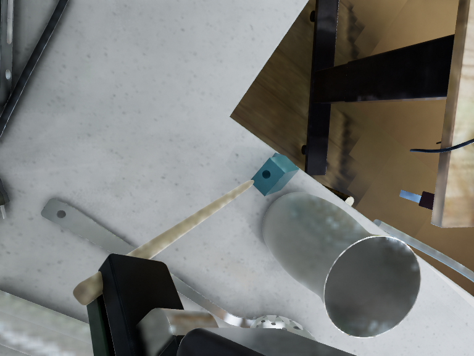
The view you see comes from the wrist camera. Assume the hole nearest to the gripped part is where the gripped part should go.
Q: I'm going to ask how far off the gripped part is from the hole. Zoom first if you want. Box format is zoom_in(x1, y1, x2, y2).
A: zoom_in(190, 110, 290, 210)
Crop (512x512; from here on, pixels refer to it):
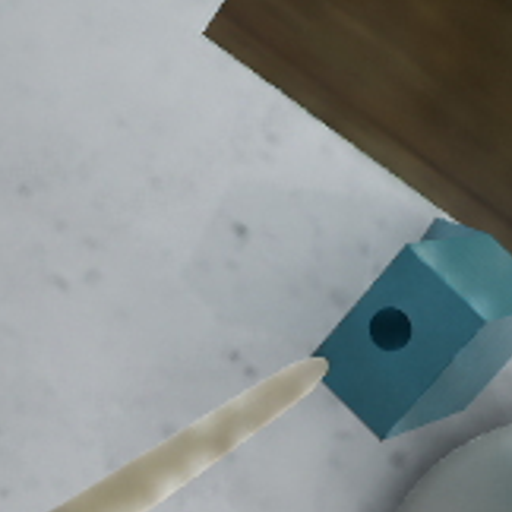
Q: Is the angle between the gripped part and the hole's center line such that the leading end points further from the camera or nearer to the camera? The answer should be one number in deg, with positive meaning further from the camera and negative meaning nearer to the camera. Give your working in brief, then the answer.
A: Leading end at [321, 364]
50 mm back along its center line: [238, 419]
If it were straight, that would be at [180, 399]
The difference has a component of 49.0 px nearer to the camera
At about 6.51 px/mm, that's 49.0 / 6.51 = 7.5 mm
Its rear end leans asin(7.5 / 50) = 9° that way, so its leading end points further from the camera
Answer: 9
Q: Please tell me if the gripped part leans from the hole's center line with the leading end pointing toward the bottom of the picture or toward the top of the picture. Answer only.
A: Up
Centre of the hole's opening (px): [390, 329]
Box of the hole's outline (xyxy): [369, 306, 411, 352]
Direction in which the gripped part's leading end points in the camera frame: [0.27, -0.14, 0.95]
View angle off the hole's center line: 21°
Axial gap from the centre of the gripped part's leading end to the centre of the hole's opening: 33.9 mm
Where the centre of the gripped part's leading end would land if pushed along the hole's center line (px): [394, 345]
